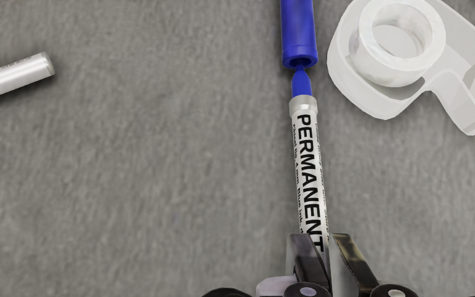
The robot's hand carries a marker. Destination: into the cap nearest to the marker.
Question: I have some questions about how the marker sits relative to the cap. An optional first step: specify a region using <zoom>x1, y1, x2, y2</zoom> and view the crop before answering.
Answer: <zoom>250, 40, 350, 140</zoom>
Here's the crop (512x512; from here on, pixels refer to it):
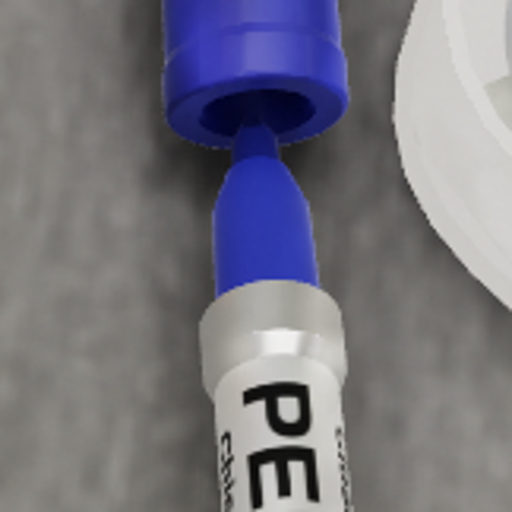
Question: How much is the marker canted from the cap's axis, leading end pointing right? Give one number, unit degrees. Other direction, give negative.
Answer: -1
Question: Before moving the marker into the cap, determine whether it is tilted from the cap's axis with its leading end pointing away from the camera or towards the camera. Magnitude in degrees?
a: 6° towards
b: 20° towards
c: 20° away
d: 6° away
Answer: c
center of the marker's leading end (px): (252, 119)
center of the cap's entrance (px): (256, 114)
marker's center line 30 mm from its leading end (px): (276, 394)
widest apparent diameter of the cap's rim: 111 px
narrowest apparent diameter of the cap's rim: 45 px
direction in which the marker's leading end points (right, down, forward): [0.01, -0.83, 0.56]
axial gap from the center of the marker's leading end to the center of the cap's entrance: 0.4 mm
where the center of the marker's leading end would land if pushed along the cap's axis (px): (251, 114)
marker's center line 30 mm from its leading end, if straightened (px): (273, 452)
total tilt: 20°
